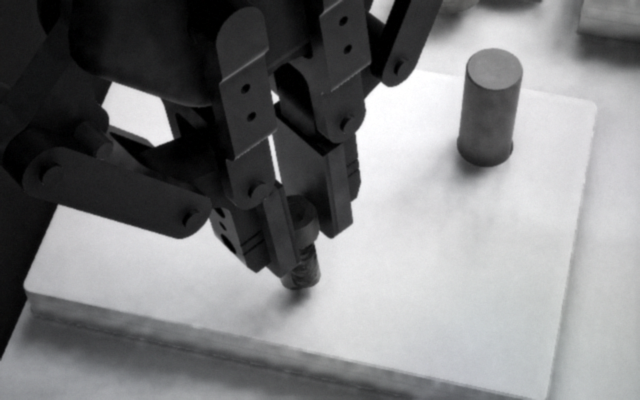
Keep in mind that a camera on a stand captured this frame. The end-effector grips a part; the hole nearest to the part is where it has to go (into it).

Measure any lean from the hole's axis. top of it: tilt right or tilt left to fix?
right
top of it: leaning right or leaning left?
left
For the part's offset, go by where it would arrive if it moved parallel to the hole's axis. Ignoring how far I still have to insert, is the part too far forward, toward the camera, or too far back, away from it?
It's too far forward.
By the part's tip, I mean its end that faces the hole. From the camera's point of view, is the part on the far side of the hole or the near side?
The near side
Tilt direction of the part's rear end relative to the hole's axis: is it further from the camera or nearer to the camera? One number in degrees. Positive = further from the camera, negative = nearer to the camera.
8
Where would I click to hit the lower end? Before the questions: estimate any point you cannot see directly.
(306, 277)
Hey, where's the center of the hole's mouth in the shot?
(295, 275)
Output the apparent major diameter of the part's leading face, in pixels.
29 px
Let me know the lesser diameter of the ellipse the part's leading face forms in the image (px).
23 px
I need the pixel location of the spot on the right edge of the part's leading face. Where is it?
(321, 275)
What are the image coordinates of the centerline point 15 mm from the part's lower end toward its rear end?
(299, 244)
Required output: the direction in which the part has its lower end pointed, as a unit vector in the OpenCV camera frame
[0.13, 0.65, 0.75]
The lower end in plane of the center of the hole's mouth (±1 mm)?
No
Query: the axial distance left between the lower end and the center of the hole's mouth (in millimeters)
4.2 mm
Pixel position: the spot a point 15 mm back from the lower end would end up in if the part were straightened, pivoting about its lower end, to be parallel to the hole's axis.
(304, 249)
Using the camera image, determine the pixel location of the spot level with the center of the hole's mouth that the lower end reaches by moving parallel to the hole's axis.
(307, 284)
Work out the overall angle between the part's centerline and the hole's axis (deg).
9°
